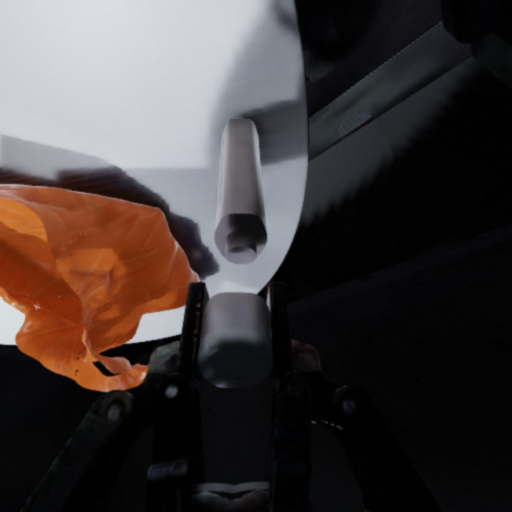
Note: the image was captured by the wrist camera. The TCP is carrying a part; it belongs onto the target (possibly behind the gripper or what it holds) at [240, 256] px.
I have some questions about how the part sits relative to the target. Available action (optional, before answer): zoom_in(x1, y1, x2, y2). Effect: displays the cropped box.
zoom_in(160, 180, 390, 410)
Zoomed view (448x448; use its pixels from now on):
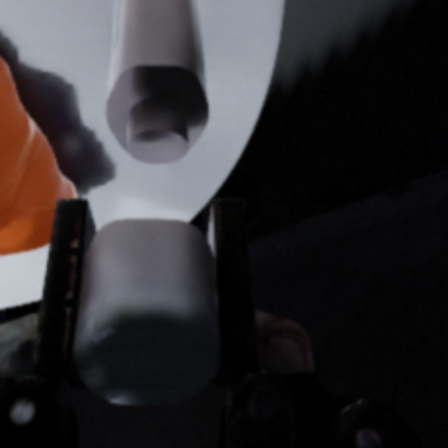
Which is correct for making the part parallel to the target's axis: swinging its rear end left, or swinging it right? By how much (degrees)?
Right, 1°
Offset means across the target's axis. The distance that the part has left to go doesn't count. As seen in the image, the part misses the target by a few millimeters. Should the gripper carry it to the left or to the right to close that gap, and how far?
To the right, 1.8 mm
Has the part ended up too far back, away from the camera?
No
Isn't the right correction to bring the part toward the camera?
No
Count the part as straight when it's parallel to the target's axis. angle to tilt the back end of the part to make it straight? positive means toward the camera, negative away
-10°
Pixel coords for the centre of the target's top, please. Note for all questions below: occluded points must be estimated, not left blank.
[157, 148]
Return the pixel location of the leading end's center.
[149, 276]
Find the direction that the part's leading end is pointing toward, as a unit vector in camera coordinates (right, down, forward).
[-0.02, -0.71, 0.70]
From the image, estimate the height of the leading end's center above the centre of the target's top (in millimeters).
42.3 mm
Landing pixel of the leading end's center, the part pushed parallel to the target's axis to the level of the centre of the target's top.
[151, 130]
